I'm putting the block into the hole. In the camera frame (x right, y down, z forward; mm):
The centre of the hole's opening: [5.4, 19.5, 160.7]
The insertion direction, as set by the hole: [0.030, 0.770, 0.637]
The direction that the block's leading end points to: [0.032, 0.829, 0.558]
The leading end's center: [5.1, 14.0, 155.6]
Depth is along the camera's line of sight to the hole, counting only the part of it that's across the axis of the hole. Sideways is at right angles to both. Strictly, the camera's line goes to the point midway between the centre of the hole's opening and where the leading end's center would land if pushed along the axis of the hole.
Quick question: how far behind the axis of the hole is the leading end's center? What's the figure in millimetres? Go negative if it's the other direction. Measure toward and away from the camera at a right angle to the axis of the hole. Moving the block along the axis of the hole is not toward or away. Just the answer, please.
-0.4
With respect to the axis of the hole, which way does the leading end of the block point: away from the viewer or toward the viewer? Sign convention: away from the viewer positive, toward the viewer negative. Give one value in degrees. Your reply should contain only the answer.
-6
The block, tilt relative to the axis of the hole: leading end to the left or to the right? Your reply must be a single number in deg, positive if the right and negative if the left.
0
